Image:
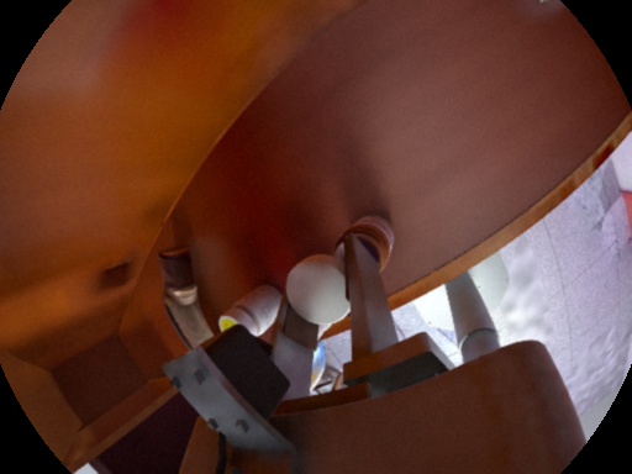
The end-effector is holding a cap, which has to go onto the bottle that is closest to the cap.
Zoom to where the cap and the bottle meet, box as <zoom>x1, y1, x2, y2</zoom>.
<zoom>260, 170, 420, 330</zoom>
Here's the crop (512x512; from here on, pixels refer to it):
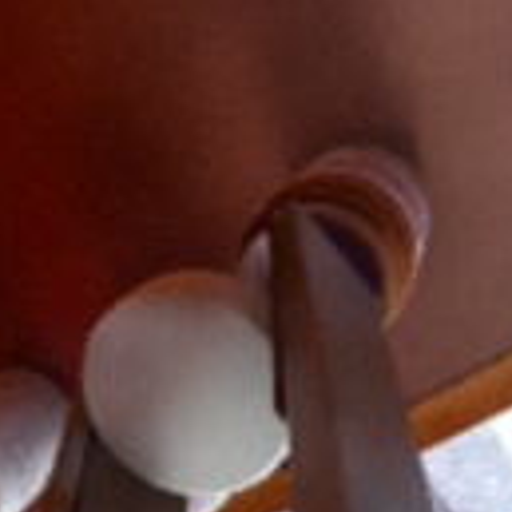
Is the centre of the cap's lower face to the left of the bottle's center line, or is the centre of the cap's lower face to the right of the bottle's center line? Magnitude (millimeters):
left, 12 mm
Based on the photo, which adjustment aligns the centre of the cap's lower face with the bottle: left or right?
right
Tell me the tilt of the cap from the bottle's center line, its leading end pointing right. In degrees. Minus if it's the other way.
-2
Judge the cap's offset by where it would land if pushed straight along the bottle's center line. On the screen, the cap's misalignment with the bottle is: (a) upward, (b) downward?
(b) downward
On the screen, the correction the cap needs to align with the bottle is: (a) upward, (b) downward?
(a) upward
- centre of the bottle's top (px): [307, 292]
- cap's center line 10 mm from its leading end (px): [185, 397]
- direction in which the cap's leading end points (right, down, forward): [0.35, -0.19, 0.92]
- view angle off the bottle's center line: 24°
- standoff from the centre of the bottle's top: 23 mm
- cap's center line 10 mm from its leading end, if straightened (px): [183, 400]
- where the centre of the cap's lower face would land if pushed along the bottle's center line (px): [246, 324]
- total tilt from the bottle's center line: 4°
